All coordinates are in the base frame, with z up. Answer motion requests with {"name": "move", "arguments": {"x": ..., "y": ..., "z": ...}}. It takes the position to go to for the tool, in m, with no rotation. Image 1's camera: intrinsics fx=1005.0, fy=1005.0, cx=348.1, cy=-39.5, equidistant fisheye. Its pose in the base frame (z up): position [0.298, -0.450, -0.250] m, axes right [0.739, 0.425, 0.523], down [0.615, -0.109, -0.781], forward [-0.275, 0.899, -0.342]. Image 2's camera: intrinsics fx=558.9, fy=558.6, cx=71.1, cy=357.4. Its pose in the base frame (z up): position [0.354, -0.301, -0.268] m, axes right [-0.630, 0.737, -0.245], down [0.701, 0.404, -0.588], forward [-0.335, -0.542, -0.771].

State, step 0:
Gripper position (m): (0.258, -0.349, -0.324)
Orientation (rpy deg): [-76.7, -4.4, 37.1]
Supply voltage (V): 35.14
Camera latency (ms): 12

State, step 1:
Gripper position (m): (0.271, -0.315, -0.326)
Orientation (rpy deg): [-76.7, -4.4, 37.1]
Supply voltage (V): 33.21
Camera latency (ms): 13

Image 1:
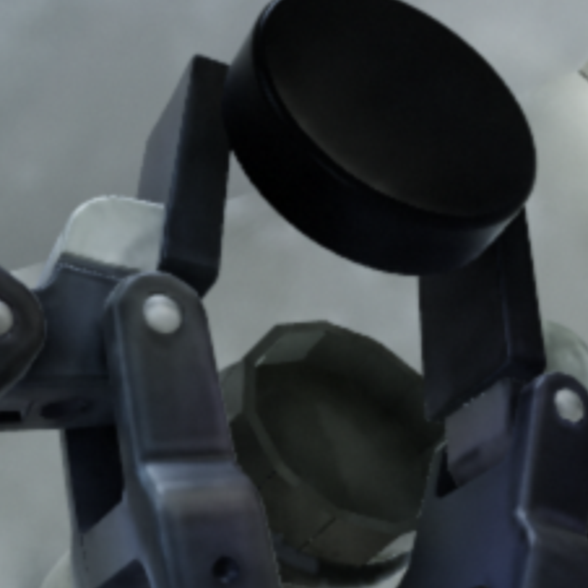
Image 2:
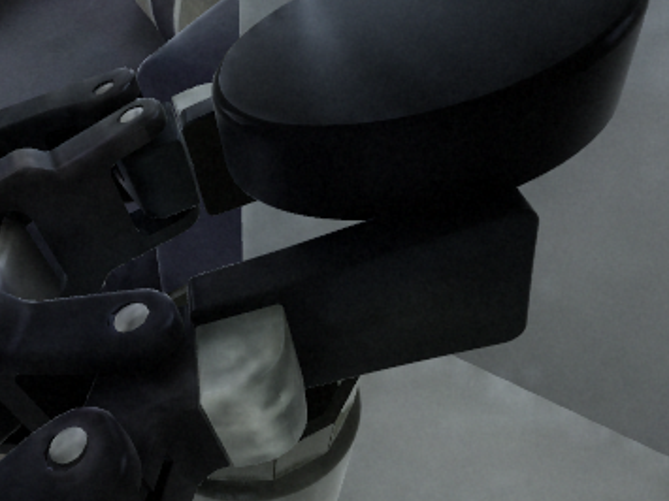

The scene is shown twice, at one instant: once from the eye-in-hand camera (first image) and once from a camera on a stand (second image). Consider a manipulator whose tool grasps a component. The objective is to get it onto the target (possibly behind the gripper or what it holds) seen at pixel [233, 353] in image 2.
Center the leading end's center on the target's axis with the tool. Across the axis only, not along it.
{"name": "move", "arguments": {"x": 0.297, "y": -0.325, "z": -0.326}}

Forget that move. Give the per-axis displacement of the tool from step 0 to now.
(0.013, 0.034, -0.002)
